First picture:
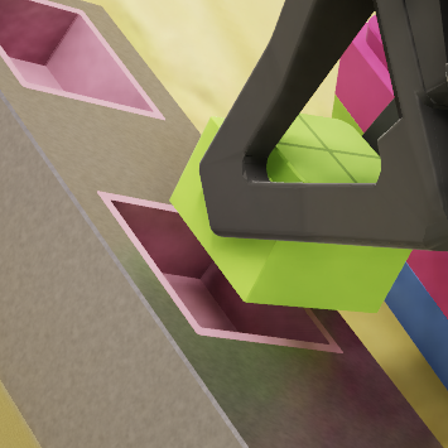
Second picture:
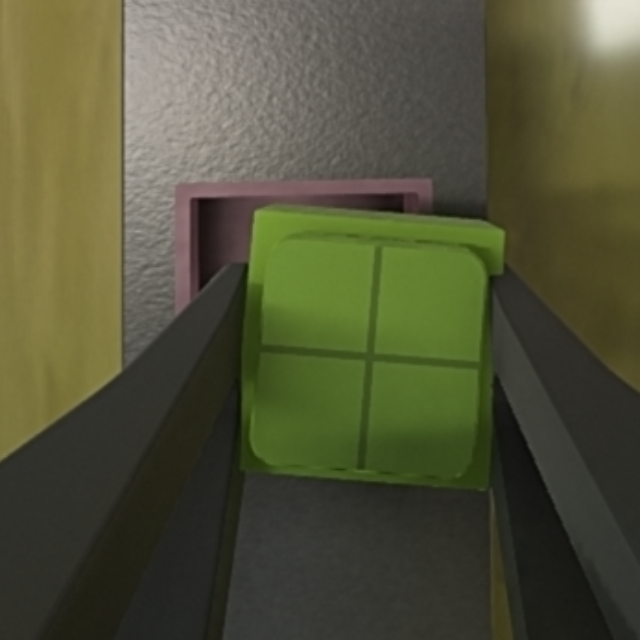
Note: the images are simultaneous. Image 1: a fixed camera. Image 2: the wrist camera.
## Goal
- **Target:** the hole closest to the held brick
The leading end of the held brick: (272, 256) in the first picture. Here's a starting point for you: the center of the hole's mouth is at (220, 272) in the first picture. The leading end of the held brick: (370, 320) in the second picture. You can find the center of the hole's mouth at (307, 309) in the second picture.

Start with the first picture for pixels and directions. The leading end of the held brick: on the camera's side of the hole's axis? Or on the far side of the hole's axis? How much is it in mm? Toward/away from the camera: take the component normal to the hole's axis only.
far side, 6.7 mm

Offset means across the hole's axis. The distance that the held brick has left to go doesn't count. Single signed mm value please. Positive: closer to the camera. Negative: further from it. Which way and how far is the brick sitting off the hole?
-6.7

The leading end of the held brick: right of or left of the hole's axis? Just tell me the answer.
right

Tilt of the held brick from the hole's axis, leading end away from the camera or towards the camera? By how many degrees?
away, 3 degrees

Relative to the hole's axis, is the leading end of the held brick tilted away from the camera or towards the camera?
away

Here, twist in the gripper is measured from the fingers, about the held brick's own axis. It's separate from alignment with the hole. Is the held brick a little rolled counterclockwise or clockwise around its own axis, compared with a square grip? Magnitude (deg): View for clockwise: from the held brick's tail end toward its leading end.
clockwise, 5 degrees

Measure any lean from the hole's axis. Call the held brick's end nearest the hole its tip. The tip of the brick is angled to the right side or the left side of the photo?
It is angled to the right side.

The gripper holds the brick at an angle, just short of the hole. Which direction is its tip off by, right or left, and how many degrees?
Right, 7 degrees

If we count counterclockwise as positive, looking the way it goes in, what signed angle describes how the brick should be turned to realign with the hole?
5°
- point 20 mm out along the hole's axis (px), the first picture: (279, 191)
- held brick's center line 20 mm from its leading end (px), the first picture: (318, 169)
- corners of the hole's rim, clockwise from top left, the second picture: (189, 197), (418, 192), (420, 418), (190, 432)
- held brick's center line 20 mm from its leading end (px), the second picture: (369, 349)
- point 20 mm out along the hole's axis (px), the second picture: (313, 345)
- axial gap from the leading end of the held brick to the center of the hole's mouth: 6.0 mm
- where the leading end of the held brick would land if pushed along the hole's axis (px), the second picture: (365, 310)
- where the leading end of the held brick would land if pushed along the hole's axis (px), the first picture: (255, 280)
